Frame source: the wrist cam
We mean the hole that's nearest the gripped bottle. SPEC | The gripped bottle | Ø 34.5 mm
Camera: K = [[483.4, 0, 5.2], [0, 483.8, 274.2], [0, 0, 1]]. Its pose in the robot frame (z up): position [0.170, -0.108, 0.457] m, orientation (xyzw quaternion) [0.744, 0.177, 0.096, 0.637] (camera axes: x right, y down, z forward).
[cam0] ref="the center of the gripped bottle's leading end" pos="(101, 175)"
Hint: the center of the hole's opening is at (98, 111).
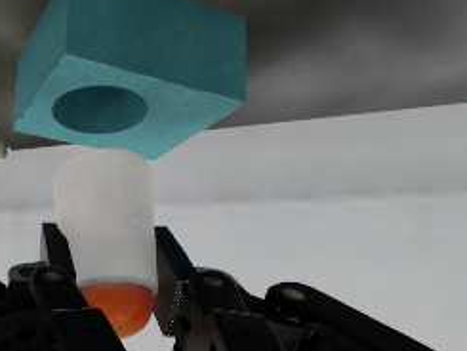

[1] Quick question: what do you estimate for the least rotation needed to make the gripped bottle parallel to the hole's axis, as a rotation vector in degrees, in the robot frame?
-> [12, 1, 0]
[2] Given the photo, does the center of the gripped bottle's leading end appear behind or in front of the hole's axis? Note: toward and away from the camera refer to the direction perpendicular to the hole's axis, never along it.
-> In front
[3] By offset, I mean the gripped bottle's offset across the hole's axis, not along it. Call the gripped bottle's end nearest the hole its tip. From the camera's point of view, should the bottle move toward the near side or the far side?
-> Toward the far side.
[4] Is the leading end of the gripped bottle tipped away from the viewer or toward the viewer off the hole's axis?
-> Away
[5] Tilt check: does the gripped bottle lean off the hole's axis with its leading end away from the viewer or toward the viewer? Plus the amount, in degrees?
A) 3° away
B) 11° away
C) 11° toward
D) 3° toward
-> B
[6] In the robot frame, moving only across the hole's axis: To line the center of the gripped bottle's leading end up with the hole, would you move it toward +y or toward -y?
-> -y
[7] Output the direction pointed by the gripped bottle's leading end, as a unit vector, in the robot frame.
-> [0.02, -0.21, -0.98]
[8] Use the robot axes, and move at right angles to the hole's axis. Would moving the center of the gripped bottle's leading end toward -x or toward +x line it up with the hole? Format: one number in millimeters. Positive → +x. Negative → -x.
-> 5.8
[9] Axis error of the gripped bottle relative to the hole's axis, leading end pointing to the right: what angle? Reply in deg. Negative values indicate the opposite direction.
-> -5
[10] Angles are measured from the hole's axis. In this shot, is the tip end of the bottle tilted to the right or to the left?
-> It's tilted to the left.
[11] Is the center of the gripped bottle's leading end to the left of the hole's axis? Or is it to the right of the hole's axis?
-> Right
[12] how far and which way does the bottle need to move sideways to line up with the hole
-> 2.0 mm left
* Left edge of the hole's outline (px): (51, 112)
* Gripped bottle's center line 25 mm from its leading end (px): (105, 238)
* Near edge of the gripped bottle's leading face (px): (102, 146)
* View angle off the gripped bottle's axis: 58°
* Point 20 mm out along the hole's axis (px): (96, 159)
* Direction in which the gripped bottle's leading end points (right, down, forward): [0.02, -0.93, 0.36]
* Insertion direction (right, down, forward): [0.08, -0.98, 0.17]
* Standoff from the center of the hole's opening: 32.1 mm
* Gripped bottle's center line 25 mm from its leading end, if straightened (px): (97, 243)
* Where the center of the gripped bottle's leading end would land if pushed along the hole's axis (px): (105, 92)
